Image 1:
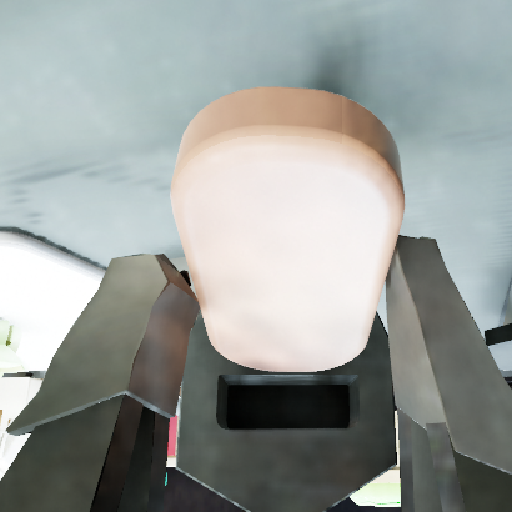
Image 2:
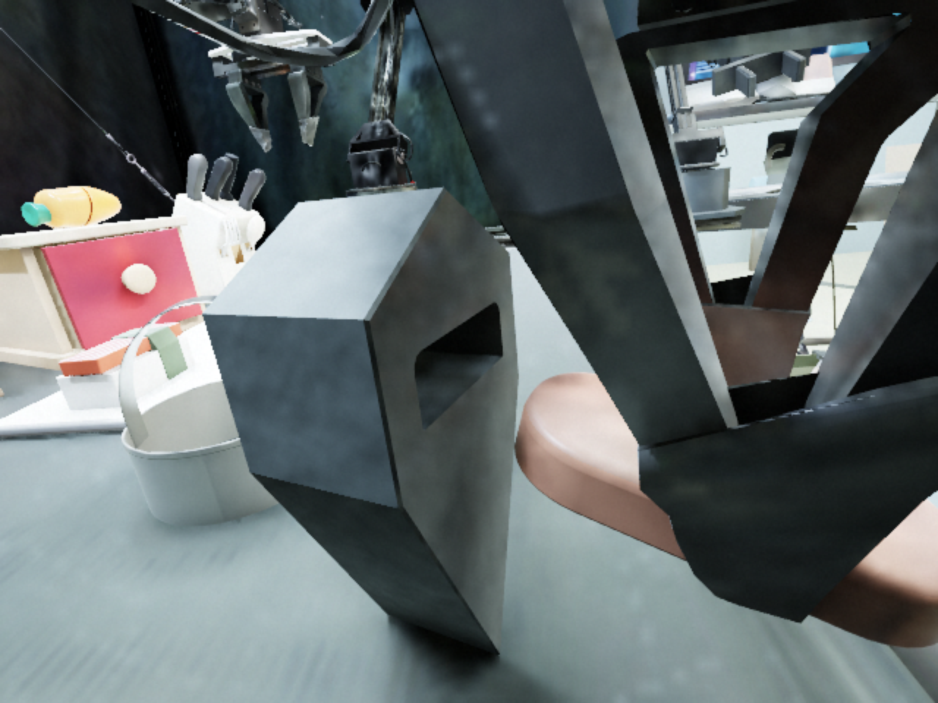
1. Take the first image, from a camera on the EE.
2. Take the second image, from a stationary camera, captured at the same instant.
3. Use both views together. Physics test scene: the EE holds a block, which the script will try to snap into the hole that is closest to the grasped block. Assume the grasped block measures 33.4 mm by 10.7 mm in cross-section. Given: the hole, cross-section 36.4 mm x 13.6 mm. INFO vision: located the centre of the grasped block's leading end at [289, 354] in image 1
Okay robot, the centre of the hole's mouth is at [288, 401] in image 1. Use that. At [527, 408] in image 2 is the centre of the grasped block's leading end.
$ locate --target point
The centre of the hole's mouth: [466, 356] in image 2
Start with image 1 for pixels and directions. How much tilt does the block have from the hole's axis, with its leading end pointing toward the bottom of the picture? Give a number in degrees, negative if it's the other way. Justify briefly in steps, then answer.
Leading end at [289, 354]
50 mm back along its center line: [289, 207]
If it were straight, that would be at [290, 289]
The difference has a component of 86.4 px toward the top of the picture
At about 6.33 px/mm, that's 86.4 / 6.33 = 13.6 mm
Its tail end leans asin(13.6 / 50) = 16° that way, so its leading end points toward the bottom of the picture
So: 16
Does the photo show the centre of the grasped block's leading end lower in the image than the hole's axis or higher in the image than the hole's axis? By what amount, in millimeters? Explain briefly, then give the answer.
Leading end at [289, 354], hole at [288, 401]
Gap along the axis ≈ 12.0 mm
Pushed straight in, it lands at [289, 362]
Its miss has a component of 38.6 px toward the top of the picture
Scale that way ≈ 3.89 px/mm
Offset = 38.6 / 3.89 = 9.9 mm
So: 9.9 mm higher
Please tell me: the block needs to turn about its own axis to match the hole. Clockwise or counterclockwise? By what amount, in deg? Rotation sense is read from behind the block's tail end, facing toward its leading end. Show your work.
Across its leading end, its midline runs from [254, 353] to [324, 355]
Matched to the hole, that would run from [254, 354] to [324, 354]
So it's rolled about 2° clockwise
So: 2° counterclockwise
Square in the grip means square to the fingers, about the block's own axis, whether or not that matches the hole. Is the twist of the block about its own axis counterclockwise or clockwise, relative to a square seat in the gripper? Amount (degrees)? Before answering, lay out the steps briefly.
Across its leading end, its midline runs from [254, 353] to [324, 355]
Square in the fingers, that would run from [254, 353] to [324, 354]
So it's rolled about 1° clockwise
So: 1° clockwise
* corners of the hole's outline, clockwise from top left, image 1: [218, 374], [358, 374], [360, 428], [215, 429]
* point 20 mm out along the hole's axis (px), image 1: [289, 392]
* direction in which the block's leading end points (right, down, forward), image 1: [-0.07, 0.54, 0.84]
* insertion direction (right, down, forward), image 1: [-0.08, 0.28, 0.96]
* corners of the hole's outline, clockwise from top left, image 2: [411, 357], [498, 299], [503, 355], [423, 431]
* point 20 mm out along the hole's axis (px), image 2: [566, 363]
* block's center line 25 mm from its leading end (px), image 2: [660, 458]
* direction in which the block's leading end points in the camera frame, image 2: [-0.89, -0.31, 0.33]
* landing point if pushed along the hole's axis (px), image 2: [471, 401]
